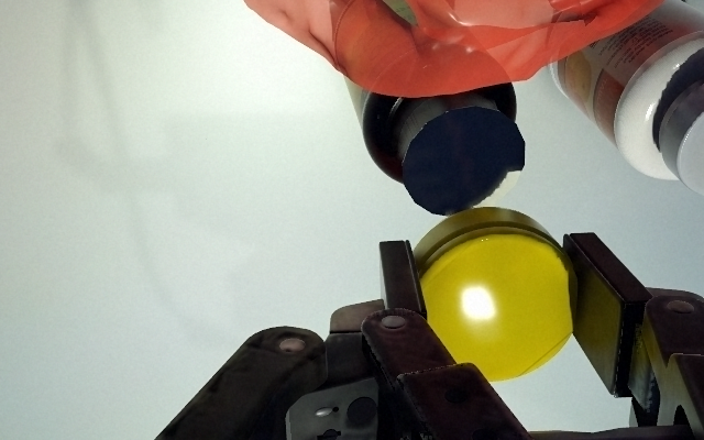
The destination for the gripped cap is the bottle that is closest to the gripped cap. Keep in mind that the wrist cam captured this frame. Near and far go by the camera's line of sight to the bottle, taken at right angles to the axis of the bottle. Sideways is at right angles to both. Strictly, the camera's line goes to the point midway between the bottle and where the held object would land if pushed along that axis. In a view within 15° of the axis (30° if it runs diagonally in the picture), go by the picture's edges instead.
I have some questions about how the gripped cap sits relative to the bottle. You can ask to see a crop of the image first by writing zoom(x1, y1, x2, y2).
zoom(210, 10, 640, 440)
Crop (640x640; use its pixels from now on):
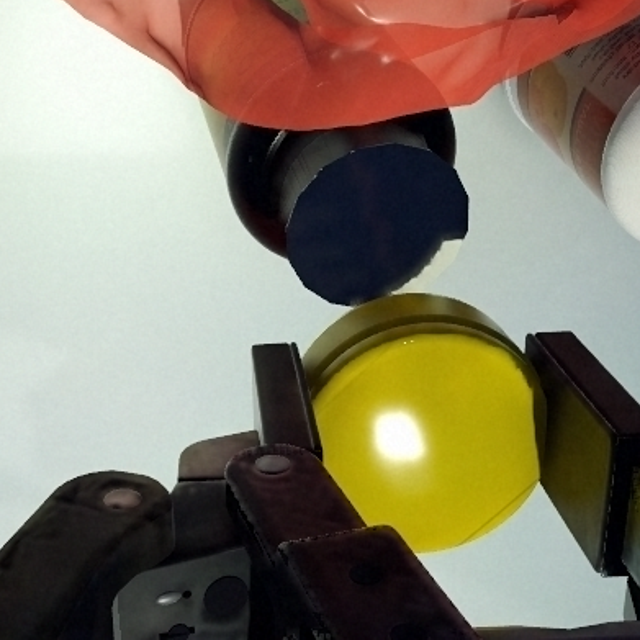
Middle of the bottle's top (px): (378, 230)
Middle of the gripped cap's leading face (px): (406, 404)
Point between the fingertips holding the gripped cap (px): (407, 392)
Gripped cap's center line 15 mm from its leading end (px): (425, 449)
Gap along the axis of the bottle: 38 mm
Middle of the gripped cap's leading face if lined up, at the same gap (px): (443, 347)
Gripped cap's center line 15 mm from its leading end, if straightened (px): (434, 465)
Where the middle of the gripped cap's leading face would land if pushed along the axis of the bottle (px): (348, 280)

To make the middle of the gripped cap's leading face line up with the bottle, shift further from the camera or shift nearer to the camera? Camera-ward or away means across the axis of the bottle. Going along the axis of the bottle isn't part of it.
Nearer

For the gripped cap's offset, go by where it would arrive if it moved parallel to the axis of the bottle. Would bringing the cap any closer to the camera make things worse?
No

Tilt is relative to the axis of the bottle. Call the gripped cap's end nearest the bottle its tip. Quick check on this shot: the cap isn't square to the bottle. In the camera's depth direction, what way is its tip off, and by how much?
Away from the camera, 13°

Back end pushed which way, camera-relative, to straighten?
Away from the camera.
